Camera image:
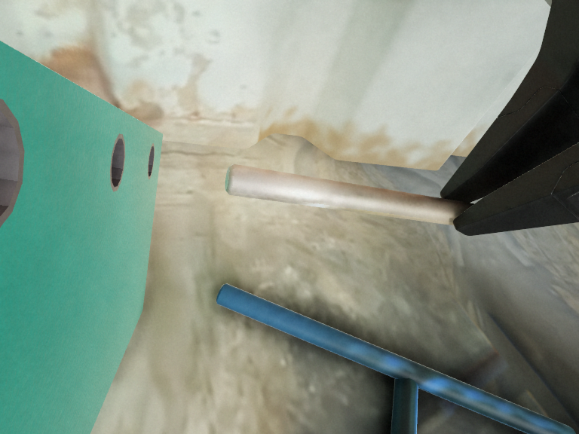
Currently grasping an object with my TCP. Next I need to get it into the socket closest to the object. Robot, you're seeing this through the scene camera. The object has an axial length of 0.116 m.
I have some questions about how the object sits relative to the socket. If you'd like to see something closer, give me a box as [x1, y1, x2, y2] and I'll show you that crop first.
[20, 0, 360, 340]
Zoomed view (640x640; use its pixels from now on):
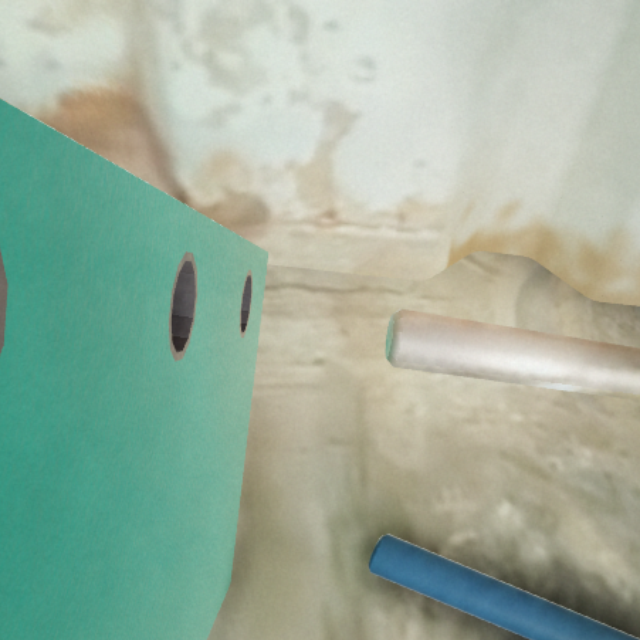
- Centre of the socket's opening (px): (184, 306)
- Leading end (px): (389, 336)
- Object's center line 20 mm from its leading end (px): (501, 353)
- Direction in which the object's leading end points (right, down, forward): [-0.94, -0.12, -0.32]
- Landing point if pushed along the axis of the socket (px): (195, 307)
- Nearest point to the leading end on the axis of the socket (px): (392, 338)
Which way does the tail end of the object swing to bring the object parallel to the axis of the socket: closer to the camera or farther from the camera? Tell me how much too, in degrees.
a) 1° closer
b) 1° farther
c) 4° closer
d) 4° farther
c
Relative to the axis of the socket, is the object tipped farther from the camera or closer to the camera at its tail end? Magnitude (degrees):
4° farther
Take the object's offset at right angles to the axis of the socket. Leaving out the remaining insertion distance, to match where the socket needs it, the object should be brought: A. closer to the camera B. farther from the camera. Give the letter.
A
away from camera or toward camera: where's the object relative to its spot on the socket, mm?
away from camera, 7.2 mm
